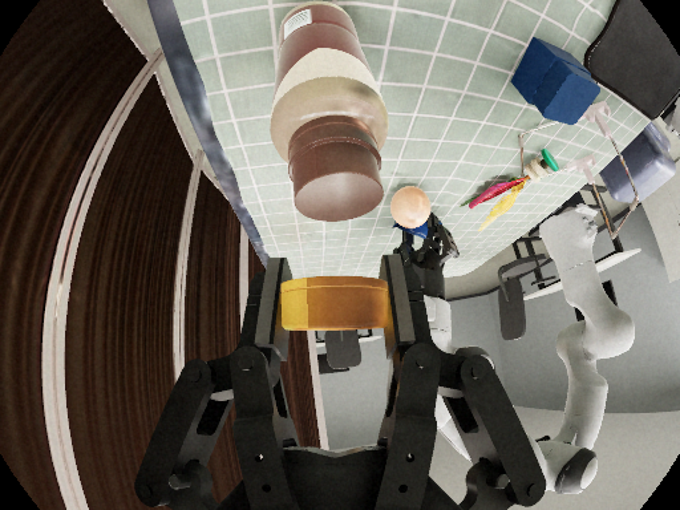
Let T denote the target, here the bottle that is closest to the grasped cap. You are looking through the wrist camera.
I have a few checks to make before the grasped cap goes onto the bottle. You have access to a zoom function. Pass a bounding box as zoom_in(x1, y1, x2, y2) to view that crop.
zoom_in(210, 150, 430, 370)
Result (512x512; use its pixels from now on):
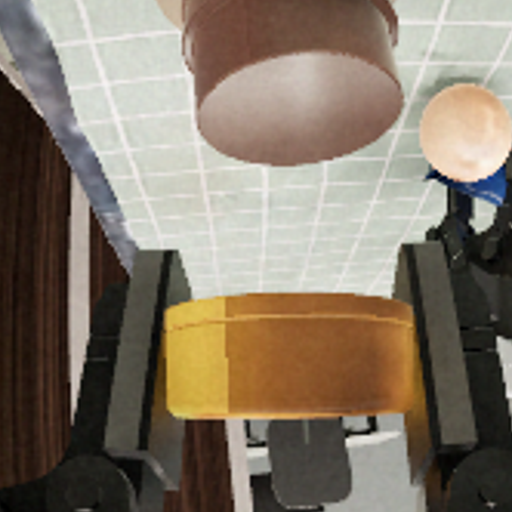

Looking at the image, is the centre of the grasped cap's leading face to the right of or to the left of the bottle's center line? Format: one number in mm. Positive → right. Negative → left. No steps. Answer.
-5.9

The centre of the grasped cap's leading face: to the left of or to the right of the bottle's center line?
left

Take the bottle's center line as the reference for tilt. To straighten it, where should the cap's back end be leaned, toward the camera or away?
It should be leaned toward the camera.

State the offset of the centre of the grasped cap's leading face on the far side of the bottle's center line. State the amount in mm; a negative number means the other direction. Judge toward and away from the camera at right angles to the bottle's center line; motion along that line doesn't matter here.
11.2

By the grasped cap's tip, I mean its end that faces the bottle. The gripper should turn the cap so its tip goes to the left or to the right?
So the tip goes to the left.

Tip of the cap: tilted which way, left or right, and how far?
6° to the right

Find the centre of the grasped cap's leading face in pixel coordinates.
(289, 314)

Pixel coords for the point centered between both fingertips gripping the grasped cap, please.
(290, 299)

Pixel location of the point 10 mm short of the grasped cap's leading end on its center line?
(290, 376)

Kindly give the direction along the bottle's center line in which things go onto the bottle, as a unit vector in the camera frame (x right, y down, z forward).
[-0.12, -0.92, 0.36]

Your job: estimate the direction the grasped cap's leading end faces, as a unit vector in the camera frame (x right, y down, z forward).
[-0.02, -0.96, 0.26]

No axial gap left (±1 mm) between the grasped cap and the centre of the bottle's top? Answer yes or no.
no

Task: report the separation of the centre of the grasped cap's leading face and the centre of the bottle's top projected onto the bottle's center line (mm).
29.5 mm

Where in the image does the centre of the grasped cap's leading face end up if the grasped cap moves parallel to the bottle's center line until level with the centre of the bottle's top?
(270, 155)

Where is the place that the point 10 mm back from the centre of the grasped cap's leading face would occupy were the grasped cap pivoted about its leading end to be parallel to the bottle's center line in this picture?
(296, 374)

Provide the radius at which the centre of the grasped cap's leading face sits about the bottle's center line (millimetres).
12.7 mm
